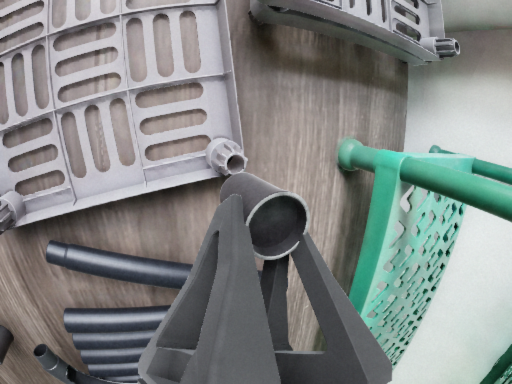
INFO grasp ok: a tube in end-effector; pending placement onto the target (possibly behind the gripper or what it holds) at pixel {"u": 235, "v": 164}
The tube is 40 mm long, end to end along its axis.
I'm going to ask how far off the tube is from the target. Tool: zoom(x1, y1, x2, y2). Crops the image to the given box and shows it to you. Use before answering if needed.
zoom(180, 130, 320, 270)
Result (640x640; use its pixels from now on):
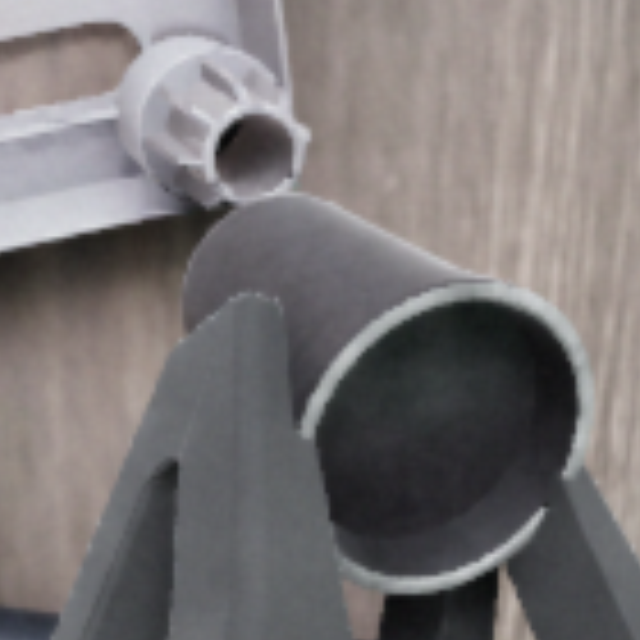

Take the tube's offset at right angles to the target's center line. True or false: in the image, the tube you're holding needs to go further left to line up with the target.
False

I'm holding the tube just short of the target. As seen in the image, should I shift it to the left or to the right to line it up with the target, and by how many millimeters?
To the right, 7.5 mm

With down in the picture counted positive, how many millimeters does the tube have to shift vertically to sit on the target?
-8.3 mm
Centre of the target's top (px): (255, 156)
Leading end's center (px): (276, 291)
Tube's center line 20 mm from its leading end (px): (351, 357)
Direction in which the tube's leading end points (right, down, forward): [-0.41, -0.31, 0.86]
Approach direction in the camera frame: [-0.36, -0.29, 0.89]
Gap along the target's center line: 31.7 mm
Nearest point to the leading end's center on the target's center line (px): (340, 210)
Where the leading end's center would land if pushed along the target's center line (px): (203, 221)
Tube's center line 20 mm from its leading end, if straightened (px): (342, 353)
